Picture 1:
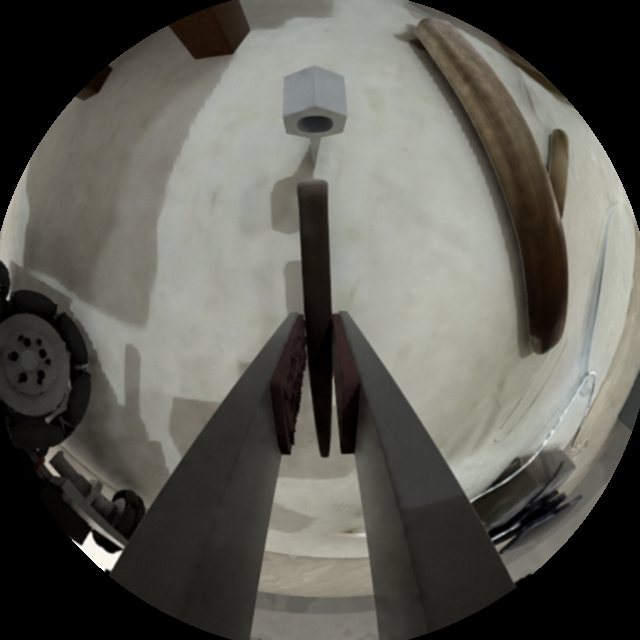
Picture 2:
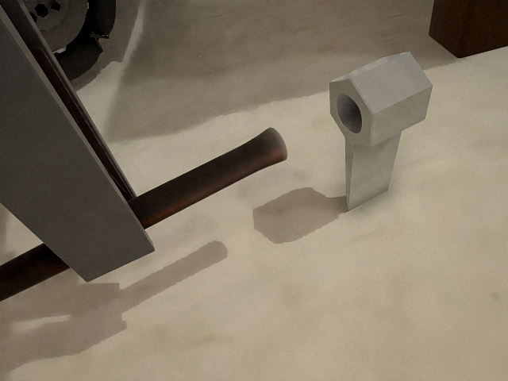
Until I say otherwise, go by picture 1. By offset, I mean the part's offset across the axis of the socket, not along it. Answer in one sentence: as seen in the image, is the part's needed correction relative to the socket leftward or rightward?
Its needed correction is rightward.
